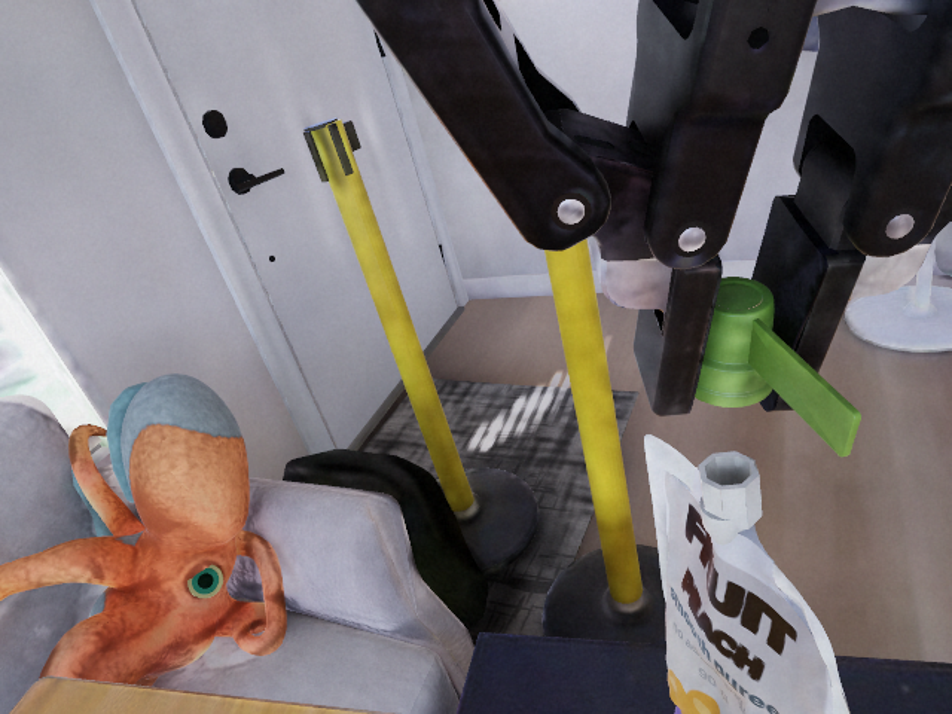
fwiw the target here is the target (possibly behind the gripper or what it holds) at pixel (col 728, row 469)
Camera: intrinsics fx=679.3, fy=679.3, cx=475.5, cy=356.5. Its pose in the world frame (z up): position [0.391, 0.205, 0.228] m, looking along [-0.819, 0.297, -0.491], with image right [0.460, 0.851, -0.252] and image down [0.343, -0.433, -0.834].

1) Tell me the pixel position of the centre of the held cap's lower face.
(725, 377)
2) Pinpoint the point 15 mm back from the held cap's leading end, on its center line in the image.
(732, 316)
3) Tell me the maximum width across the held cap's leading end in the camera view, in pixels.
97
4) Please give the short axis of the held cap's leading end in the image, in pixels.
59
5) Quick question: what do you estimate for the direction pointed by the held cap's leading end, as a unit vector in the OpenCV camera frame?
[0.14, 0.78, 0.61]
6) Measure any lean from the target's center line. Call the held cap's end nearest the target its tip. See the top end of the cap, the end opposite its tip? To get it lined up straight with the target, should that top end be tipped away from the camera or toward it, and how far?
Away from the camera, 6 degrees.
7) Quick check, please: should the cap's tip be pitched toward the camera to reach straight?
Yes
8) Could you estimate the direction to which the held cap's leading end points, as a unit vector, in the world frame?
[-0.17, -0.04, -0.98]
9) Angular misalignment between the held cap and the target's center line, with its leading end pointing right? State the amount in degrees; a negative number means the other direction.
-8
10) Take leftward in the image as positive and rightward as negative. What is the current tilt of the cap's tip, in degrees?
8°
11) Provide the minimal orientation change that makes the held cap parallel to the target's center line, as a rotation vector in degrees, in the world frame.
[2, -10, 0]
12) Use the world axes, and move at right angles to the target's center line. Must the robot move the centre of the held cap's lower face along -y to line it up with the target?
yes
